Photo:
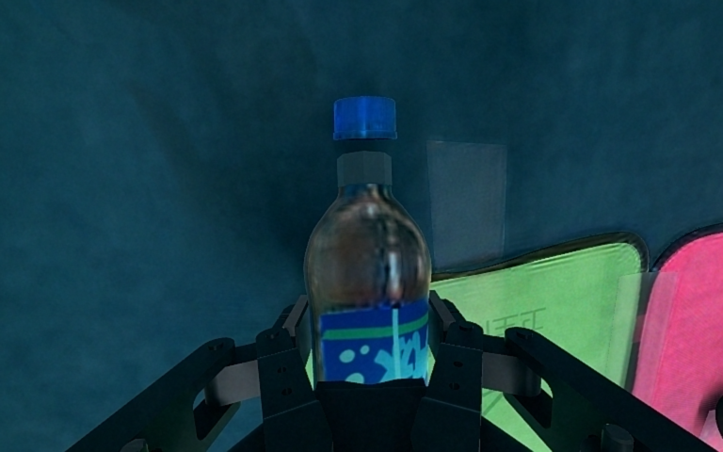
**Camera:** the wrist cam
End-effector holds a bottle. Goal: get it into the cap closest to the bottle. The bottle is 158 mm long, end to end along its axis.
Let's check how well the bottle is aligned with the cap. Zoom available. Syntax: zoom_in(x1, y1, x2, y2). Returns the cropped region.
zoom_in(230, 100, 500, 370)
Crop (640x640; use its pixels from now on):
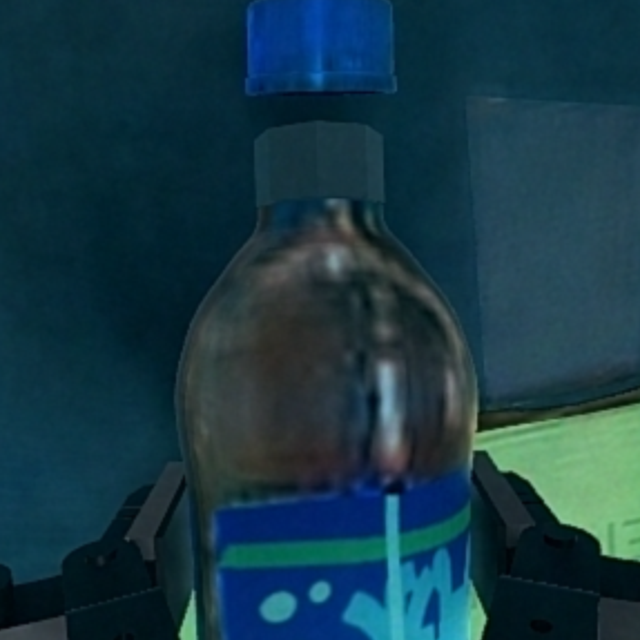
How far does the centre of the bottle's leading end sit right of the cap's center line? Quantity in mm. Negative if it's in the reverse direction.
-1
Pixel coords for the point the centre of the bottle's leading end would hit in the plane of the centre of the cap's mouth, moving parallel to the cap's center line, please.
(317,91)
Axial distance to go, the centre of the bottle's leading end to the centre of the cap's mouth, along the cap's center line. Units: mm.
9 mm
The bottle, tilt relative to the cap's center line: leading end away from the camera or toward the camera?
away
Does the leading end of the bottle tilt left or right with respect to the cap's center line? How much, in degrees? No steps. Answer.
left, 1°
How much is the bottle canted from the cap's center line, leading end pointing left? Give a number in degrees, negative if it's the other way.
1
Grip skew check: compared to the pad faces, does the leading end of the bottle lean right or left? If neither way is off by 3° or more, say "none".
none
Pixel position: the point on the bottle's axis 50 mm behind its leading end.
(326,385)
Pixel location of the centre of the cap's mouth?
(320,93)
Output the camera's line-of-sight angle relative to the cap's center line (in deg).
88°
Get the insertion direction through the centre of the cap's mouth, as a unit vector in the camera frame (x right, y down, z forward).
[-0.02, -0.96, -0.26]
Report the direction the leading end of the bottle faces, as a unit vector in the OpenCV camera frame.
[-0.03, -1.00, 0.00]
